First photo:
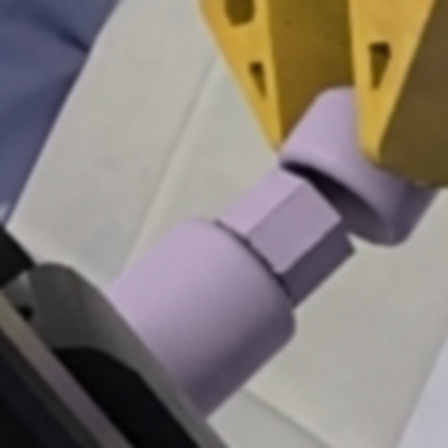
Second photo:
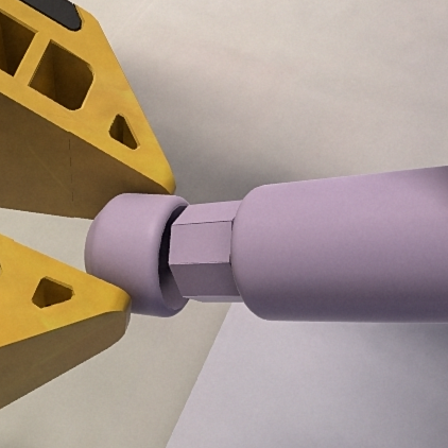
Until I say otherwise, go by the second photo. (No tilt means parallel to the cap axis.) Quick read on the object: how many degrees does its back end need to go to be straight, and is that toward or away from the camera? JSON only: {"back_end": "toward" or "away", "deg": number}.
{"back_end": "away", "deg": 11.0}
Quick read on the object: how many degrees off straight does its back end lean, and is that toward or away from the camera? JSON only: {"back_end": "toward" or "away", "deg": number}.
{"back_end": "toward", "deg": 11.0}
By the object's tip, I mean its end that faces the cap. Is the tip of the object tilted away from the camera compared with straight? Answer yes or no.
yes
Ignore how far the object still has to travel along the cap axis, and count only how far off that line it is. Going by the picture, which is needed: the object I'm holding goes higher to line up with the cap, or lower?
lower
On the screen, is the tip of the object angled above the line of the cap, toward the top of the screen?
No
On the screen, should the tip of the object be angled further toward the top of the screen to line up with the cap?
Yes
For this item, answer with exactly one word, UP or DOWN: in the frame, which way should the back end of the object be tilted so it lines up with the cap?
DOWN
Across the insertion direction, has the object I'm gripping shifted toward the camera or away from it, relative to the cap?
It has shifted toward the camera.
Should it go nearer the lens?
No
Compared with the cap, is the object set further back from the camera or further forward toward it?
Further forward
